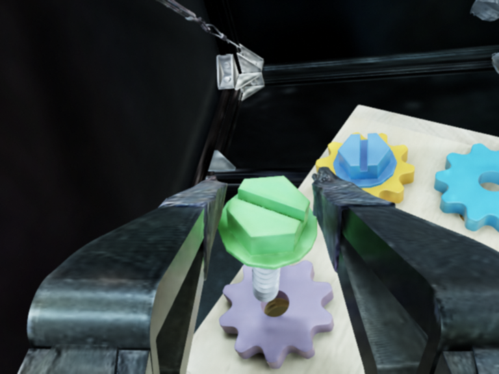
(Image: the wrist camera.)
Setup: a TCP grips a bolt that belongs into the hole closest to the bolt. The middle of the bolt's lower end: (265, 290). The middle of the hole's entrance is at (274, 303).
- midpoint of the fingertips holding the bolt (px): (267, 182)
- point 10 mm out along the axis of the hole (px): (270, 293)
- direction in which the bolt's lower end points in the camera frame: [0.01, 0.64, 0.77]
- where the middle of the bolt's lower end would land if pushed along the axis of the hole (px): (273, 311)
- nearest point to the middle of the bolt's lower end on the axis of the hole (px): (266, 282)
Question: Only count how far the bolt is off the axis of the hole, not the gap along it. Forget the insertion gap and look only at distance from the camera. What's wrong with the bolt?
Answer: Too close to the camera.
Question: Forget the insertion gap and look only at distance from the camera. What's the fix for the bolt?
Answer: Move it away from the camera.
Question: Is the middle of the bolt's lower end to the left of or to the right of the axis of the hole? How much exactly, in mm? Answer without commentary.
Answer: 1.8 mm left
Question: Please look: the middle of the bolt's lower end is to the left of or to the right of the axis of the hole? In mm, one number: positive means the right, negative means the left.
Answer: -1.8
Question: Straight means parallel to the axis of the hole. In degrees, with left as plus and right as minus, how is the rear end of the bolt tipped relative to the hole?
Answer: -11°
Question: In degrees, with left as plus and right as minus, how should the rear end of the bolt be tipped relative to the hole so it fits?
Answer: +11°
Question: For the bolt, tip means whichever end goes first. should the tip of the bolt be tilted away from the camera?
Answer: no
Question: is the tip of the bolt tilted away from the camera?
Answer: yes
